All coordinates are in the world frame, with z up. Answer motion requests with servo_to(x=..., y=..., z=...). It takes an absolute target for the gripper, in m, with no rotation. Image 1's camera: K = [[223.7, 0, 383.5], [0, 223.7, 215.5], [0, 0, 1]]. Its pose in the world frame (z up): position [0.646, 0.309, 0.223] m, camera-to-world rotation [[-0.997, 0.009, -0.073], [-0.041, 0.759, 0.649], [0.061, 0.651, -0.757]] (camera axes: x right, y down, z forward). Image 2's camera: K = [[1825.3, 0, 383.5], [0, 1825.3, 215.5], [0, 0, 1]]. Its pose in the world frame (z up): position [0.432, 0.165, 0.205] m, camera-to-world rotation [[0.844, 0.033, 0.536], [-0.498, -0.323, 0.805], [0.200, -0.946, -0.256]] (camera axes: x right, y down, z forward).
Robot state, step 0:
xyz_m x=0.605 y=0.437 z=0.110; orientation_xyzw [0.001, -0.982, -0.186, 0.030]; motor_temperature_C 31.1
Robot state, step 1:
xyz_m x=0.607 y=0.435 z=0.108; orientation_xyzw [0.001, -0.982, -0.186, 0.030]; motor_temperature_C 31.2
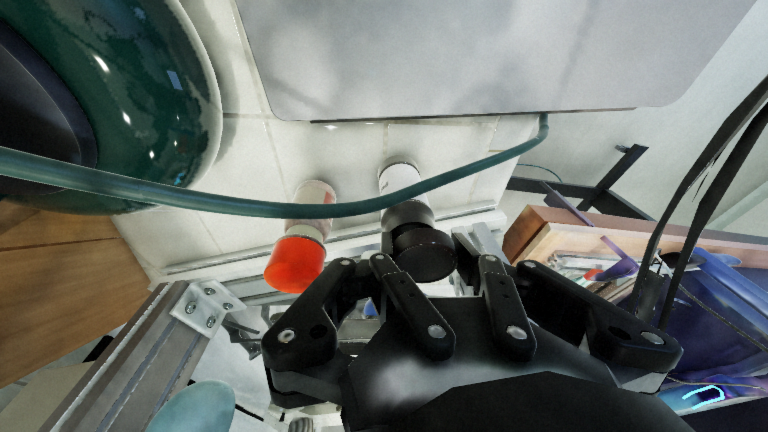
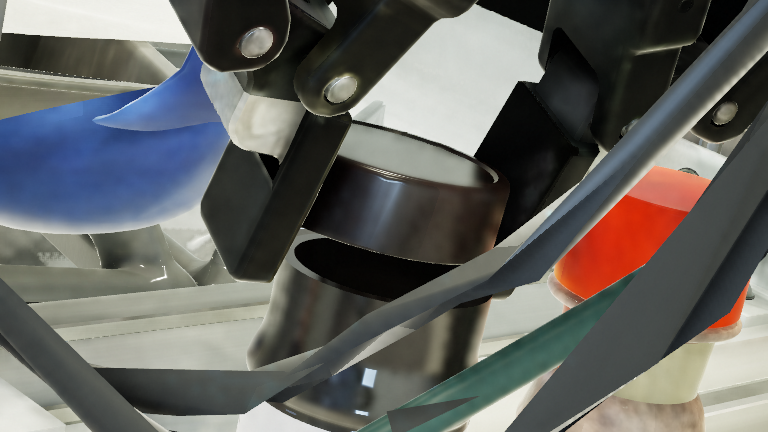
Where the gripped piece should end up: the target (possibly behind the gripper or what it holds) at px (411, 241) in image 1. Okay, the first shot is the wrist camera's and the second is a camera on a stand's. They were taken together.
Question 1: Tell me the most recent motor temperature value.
31.2 C

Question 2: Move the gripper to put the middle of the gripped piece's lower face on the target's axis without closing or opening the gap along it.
servo_to(x=0.613, y=0.436, z=0.108)
